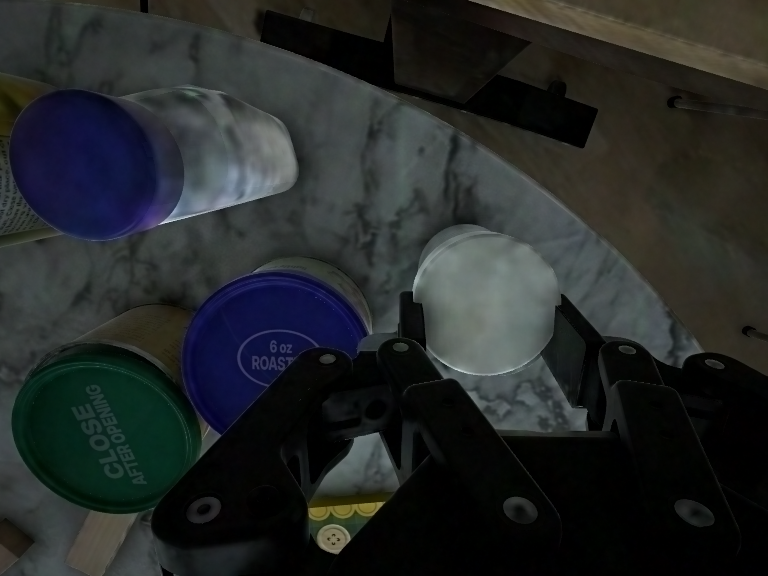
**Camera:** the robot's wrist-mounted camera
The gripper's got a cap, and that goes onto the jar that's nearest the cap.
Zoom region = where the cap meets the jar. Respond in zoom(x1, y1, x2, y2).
zoom(310, 180, 610, 480)
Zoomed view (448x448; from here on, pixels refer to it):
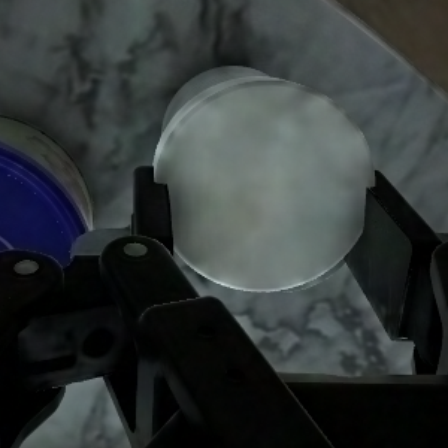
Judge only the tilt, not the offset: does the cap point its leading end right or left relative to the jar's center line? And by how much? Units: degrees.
Left, 0.4 deg
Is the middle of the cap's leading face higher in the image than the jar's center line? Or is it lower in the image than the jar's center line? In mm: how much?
Higher, 12.0 mm
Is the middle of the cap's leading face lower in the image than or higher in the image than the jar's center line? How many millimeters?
Higher, 12.0 mm
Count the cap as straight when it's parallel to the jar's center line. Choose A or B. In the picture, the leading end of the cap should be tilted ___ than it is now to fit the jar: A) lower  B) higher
B
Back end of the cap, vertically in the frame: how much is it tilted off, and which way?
4.7°, up
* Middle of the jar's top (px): (282, 216)
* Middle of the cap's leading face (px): (253, 176)
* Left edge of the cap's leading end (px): (151, 176)
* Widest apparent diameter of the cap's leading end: 206 px
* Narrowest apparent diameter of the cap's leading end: 194 px
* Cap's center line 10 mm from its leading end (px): (262, 185)
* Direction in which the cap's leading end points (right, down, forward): [0.02, -0.17, 0.98]
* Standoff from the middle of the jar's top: 6.6 mm
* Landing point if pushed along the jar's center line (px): (249, 169)
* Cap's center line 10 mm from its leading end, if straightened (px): (261, 189)
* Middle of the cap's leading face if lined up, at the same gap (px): (288, 225)
